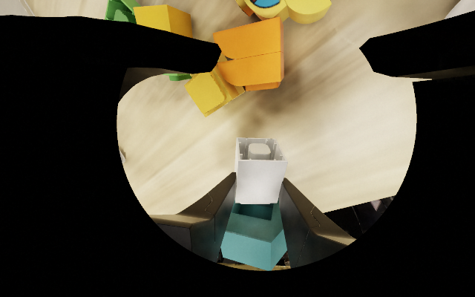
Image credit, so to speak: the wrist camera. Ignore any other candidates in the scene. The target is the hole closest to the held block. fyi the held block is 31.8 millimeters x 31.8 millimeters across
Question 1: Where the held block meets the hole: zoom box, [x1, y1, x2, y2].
[210, 120, 320, 230]
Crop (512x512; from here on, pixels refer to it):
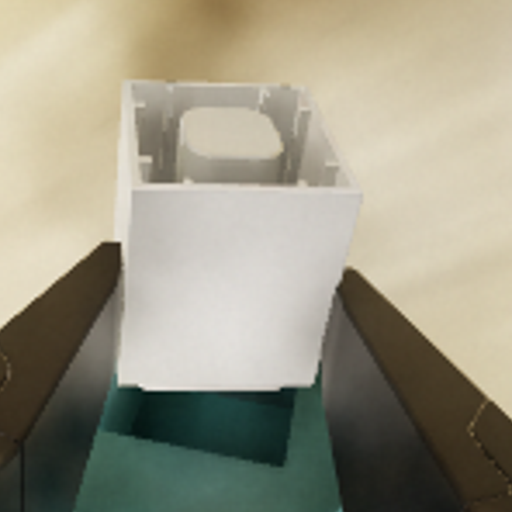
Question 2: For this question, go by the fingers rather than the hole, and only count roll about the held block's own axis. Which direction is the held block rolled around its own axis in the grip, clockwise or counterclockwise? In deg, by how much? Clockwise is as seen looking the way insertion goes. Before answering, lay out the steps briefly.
Across its leading end, its midline runs from (128, 332) to (273, 333)
Square in the fingers, that would run from (129, 323) to (274, 342)
So it's rolled about 10° counterclockwise
Final answer: Counterclockwise, 10°
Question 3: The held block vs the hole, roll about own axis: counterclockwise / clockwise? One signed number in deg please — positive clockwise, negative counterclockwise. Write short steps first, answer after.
Across its leading end, its midline runs from (128, 332) to (273, 333)
Matched to the hole, that would run from (131, 314) to (273, 352)
So it's rolled about 20° counterclockwise
Final answer: -20
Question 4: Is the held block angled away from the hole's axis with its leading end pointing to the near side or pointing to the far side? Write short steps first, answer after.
If it were straight, the held block would be seen about 47° from end-on
It's seen about 45° from end-on
Its rear end leans 47 - 45 = 2° to the near side, so its leading end points to the far side
Final answer: Far side
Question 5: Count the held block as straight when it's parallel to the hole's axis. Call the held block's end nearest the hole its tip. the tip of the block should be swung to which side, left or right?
right
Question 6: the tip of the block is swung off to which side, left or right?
left
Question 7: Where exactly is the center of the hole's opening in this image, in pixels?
(201, 370)
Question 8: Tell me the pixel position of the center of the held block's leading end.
(201, 333)
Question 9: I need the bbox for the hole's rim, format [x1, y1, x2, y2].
[80, 296, 307, 468]
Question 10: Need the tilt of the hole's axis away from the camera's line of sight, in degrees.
45°
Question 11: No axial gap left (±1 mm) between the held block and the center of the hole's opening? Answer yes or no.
No
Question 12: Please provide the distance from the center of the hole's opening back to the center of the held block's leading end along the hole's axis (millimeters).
8.9 mm
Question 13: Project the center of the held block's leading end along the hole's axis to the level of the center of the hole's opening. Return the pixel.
(203, 369)
